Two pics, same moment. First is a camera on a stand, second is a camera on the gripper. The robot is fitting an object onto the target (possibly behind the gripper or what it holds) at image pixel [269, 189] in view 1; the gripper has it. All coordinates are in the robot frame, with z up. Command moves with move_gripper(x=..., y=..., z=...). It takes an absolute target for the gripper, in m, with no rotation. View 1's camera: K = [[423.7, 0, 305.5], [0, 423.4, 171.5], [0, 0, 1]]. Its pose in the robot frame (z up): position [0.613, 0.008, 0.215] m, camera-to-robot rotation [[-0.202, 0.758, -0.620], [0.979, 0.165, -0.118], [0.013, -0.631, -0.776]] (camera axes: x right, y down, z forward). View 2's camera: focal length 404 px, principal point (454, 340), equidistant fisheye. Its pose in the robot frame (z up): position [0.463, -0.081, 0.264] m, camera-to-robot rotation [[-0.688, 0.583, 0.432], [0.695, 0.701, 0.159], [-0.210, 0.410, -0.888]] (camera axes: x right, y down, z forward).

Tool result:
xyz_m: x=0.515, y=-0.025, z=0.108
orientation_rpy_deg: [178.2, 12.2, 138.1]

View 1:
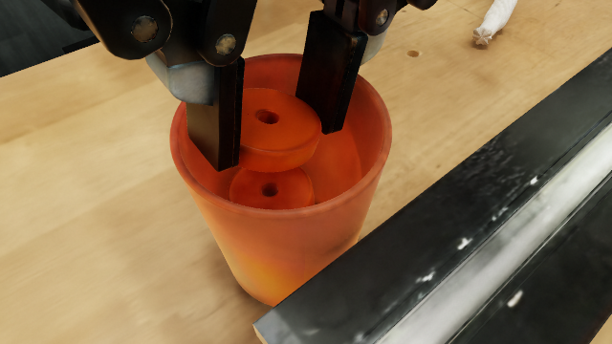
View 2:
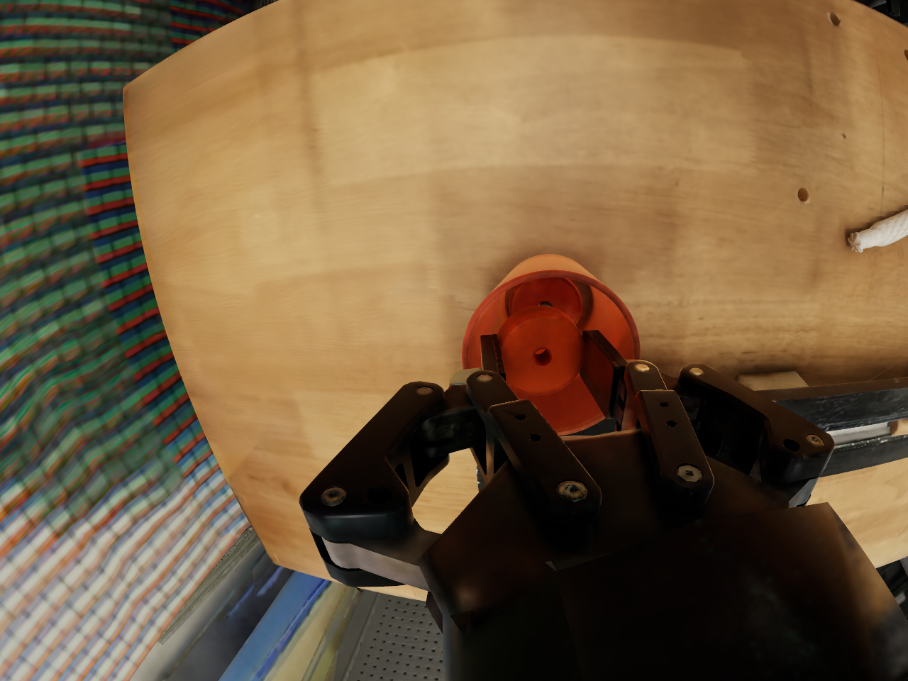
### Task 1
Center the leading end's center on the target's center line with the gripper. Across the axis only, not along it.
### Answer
move_gripper(x=0.510, y=-0.026, z=0.108)
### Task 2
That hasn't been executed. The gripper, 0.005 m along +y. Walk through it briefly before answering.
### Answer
Now at x=0.515, y=-0.025, z=0.108
Move by x=0.000, y=0.005, z=0.000
x: 0.515 + 0.000 = 0.515
y: -0.025 + 0.005 = -0.020
z: 0.108 + 0.000 = 0.108
Final answer: move_gripper(x=0.515, y=-0.020, z=0.108)
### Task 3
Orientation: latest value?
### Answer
[178.2, 12.2, 138.1]
